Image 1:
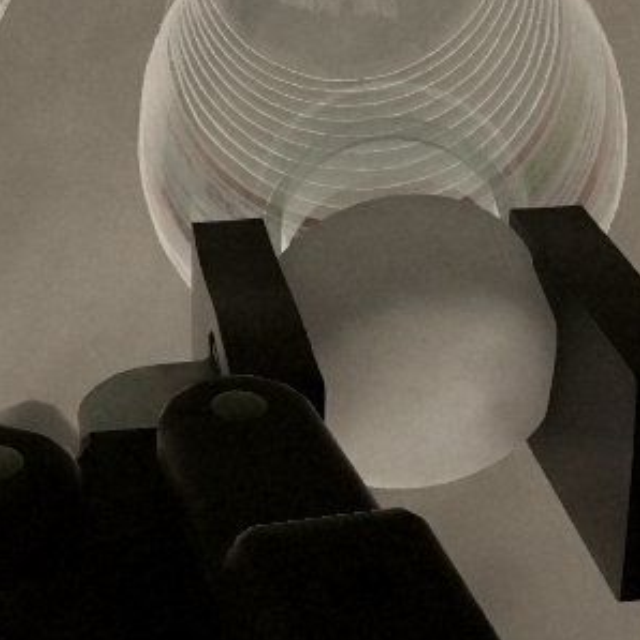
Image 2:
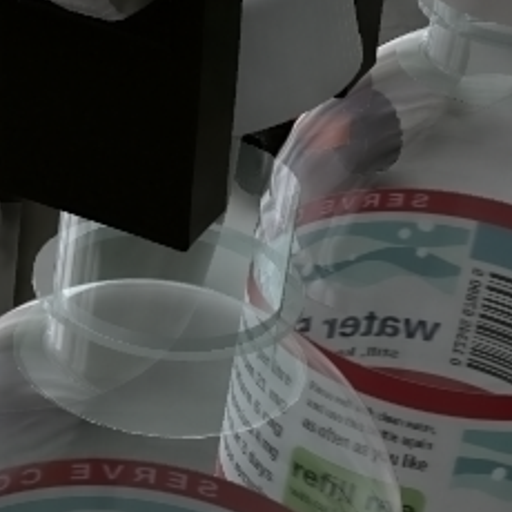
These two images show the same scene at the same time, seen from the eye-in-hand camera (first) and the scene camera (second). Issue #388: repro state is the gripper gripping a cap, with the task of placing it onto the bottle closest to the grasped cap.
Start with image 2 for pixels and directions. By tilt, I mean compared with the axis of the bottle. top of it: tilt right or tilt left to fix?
right
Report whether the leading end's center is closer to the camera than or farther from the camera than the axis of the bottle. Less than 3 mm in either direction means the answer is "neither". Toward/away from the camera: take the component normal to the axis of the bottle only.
neither
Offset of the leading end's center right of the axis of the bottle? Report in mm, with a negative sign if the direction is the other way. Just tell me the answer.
2
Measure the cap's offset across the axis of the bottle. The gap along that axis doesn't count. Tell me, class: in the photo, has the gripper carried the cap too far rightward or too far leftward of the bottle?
It has carried it too far rightward.
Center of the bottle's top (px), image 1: (391, 243)
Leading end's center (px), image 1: (396, 311)
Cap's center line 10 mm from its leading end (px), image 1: (418, 378)
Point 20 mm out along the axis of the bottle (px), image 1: (403, 318)
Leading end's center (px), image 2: (218, 76)
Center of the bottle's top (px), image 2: (169, 276)
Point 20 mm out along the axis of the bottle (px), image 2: (193, 98)
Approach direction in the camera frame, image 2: [-0.06, 0.81, 0.59]
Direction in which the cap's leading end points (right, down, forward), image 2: [0.23, 0.80, 0.56]
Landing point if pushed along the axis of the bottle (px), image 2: (189, 279)
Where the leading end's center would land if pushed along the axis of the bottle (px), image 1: (384, 226)
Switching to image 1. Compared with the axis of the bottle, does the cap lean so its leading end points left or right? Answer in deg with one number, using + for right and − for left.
-6
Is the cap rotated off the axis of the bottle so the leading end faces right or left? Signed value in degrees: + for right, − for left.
-6
